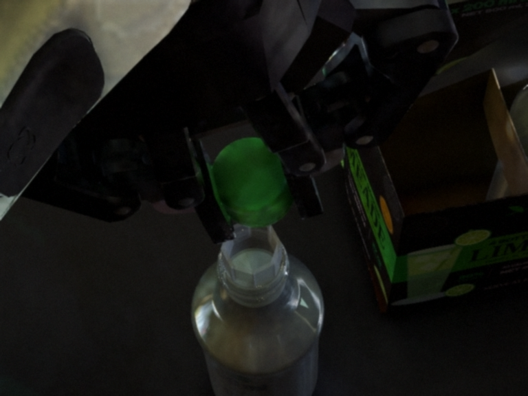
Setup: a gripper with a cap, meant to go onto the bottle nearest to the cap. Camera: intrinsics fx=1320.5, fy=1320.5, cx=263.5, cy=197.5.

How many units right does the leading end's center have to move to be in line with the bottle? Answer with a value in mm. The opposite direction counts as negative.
-3.9
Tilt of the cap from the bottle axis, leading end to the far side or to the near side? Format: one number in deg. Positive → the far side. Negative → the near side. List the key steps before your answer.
Leading end at (258, 192)
10 mm back along its center line: (253, 181)
If it were straight, that would be at (257, 180)
The difference has a component of 0.7 px to the near side
At about 2.84 px/mm, that's 0.7 / 2.84 = 0.2 mm
Its rear end leans asin(0.2 / 10) = 1° that way, so its leading end points to the far side
Final answer: 1
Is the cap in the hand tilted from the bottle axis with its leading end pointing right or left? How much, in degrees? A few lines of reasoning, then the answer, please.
Leading end at (258, 192)
10 mm back along its center line: (253, 181)
If it were straight, that would be at (257, 180)
The difference has a component of 4.1 px left
At about 3.11 px/mm, that's 4.1 / 3.11 = 1.3 mm
Its rear end leans asin(1.3 / 10) = 7° that way, so its leading end points right
Final answer: right, 7 deg
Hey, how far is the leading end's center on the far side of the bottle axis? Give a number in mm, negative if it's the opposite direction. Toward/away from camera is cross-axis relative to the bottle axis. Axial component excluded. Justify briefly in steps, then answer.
Leading end at (258, 192), bottle at (251, 246)
Gap along the axis ≈ 13.3 mm
Pushed straight on, it lands at (259, 208)
Its miss has a component of 37.2 px to the far side
Scale that way ≈ 2.76 px/mm
Offset = 37.2 / 2.76 = 13.5 mm
Final answer: 13.5
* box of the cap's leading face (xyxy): [220, 157, 295, 228]
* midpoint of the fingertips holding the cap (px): (261, 202)
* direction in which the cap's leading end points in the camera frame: [0.16, 0.35, 0.92]
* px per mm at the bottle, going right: 3.0
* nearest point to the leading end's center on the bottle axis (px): (249, 231)
